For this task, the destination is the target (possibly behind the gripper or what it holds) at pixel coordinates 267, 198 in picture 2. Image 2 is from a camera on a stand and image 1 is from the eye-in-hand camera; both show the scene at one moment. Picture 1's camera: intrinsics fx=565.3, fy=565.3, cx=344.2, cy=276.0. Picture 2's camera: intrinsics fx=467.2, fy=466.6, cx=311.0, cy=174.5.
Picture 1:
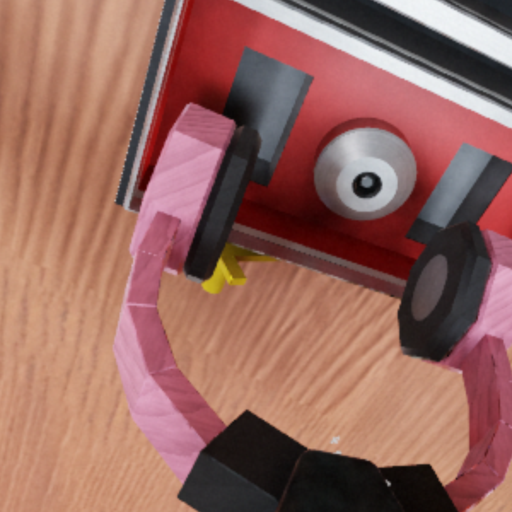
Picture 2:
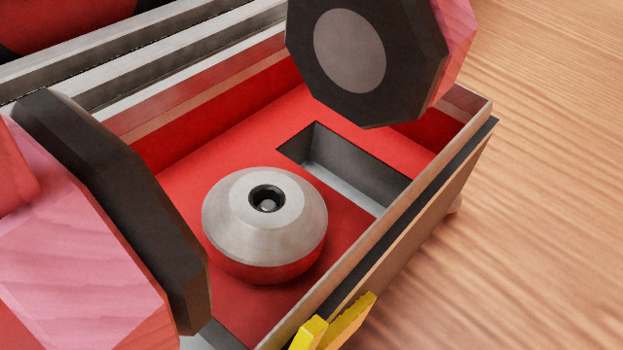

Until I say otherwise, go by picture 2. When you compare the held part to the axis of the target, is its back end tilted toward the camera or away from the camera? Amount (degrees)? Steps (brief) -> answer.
Leading end at (256, 180)
30 mm back along its center line: (258, 86)
If it were straight, that would be at (262, 79)
The difference has a component of 6.4 px toward the camera
At about 3.02 px/mm, that's 6.4 / 3.02 = 2.1 mm
Its back end leans asin(2.1 / 30) = 4° that way, so its leading end points away from the camera
=> toward, 4°

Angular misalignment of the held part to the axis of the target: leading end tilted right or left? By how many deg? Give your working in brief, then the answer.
Leading end at (256, 180)
30 mm back along its center line: (258, 86)
If it were straight, that would be at (262, 79)
The difference has a component of 2.5 px left
At about 5.11 px/mm, that's 2.5 / 5.11 = 0.5 mm
Its back end leans asin(0.5 / 30) = 1° that way, so its leading end points right
=> right, 1°

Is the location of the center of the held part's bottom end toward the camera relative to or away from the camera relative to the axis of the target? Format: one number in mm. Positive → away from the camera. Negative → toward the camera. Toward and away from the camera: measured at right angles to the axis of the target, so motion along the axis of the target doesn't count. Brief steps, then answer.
Picture 2: leading end at (256, 180), target at (267, 198)
Picture 1: leading end at (338, 213), target at (367, 185)
Let g be the gap along the axis, d the offset away from picture 2's camera, and s the offset to the right in picture 2
s ≈ -3.3 mm
In picture 2 it looks 4.0 mm out along the axis: 0.65 g + 0.76 d + 0.01 s = 4.0
In picture 1 it looks -11.0 mm across the axis (right is positive): 1.0 d + 0.08 s = -11.0
Solving: g = 18.8 mm, d = -10.7 mm
=> -10.7

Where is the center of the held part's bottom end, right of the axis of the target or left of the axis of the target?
left
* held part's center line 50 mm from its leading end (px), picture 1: (333, 313)
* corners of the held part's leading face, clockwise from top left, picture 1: (188, 118), (493, 247), (460, 289), (170, 176)
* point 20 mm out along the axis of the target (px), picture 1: (372, 214)
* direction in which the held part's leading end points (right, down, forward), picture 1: [0.02, -0.61, 0.79]
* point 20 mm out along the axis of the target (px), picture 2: (271, 148)
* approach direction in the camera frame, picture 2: [-0.13, 0.68, 0.72]
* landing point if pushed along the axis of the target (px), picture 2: (253, 227)
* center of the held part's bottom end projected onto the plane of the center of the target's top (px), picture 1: (335, 185)

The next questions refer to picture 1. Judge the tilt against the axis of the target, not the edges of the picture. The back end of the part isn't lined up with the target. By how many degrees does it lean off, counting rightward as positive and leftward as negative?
-4°

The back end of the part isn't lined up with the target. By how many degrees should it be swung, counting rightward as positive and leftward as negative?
+4°
